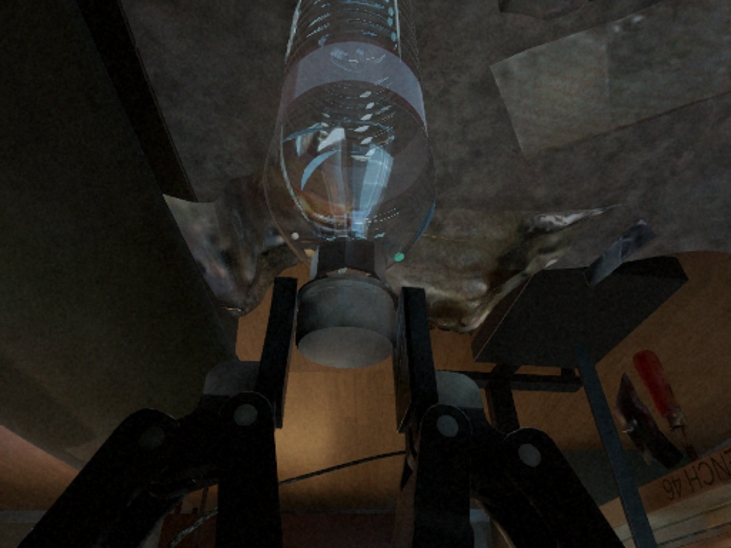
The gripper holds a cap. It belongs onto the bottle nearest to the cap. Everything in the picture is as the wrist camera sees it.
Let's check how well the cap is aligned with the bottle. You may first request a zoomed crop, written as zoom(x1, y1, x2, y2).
zoom(250, 180, 440, 370)
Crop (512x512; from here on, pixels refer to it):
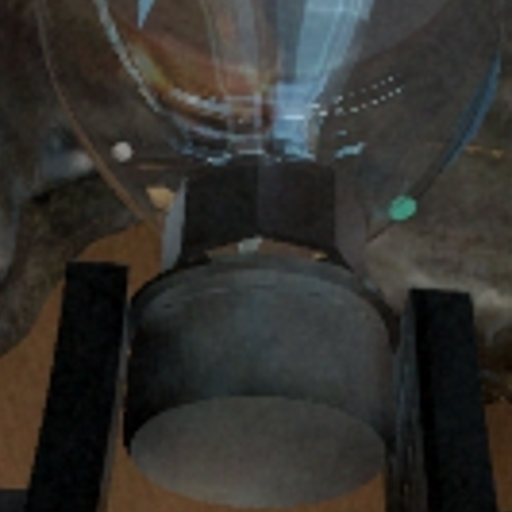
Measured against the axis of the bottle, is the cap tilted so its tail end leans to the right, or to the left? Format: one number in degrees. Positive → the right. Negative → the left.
0
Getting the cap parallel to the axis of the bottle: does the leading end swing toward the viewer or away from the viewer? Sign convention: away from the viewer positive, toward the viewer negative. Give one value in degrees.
+4
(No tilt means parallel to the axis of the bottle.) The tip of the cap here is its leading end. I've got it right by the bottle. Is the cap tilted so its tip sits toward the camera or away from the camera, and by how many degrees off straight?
Tip toward the camera, 4°
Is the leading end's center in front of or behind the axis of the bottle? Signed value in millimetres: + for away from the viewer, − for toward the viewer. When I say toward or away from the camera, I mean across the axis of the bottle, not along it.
-4.3
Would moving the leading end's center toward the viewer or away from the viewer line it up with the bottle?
Away
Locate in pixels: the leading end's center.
(262, 327)
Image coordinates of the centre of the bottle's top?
(263, 294)
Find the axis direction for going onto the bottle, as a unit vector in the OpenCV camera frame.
[0.00, -0.79, 0.62]
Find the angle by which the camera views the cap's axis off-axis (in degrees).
59 degrees
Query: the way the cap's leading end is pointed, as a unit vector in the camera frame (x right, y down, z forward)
[0.01, -0.83, 0.56]
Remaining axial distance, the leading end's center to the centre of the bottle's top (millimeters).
7.7 mm
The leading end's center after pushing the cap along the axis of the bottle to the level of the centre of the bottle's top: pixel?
(264, 272)
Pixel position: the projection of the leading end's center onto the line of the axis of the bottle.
(261, 349)
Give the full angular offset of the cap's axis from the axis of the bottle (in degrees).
4 degrees
